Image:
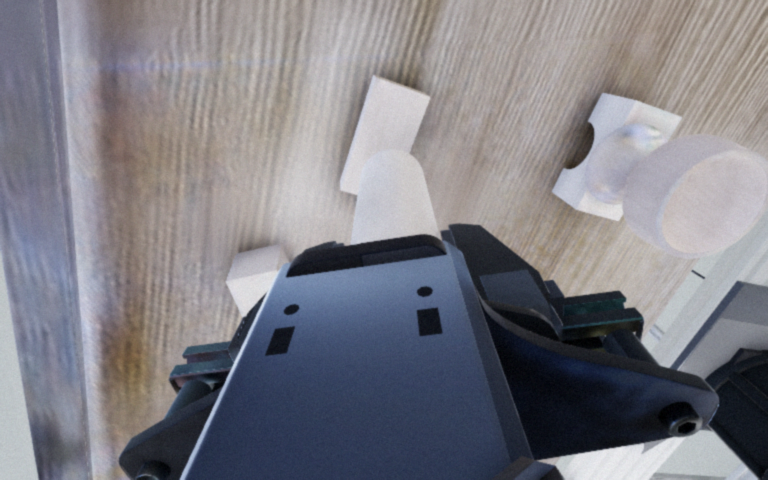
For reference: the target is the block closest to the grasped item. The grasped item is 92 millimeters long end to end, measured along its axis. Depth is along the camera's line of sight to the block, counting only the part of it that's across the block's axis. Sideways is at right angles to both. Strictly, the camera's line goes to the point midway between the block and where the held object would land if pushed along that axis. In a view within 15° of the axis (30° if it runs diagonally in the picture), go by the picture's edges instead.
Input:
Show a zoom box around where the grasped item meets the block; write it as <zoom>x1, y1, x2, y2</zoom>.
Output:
<zoom>200, 0, 490, 290</zoom>
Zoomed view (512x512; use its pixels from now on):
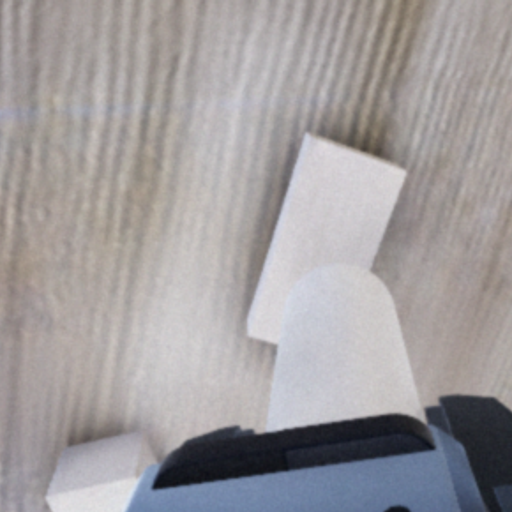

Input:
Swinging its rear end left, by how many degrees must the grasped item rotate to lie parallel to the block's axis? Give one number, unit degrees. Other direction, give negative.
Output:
-6

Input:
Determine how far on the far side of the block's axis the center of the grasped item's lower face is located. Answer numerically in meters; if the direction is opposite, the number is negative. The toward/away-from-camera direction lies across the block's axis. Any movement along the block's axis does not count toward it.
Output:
0.0083

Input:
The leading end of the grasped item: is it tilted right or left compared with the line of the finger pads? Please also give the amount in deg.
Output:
0°

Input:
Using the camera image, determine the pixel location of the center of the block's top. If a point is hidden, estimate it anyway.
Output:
[324, 257]

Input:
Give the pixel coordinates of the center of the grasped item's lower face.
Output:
[339, 318]

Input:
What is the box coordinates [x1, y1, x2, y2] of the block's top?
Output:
[246, 136, 408, 362]

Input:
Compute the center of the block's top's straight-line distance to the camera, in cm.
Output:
21.4 cm

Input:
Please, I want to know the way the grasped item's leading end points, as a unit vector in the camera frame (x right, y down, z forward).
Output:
[0.00, -0.48, 0.88]

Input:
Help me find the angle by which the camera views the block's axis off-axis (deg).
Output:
16°

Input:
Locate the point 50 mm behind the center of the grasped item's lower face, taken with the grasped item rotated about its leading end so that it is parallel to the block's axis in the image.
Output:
[371, 400]

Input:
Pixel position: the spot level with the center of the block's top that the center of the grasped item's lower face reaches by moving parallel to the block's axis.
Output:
[326, 286]

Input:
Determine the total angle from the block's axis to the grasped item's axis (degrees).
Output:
7°
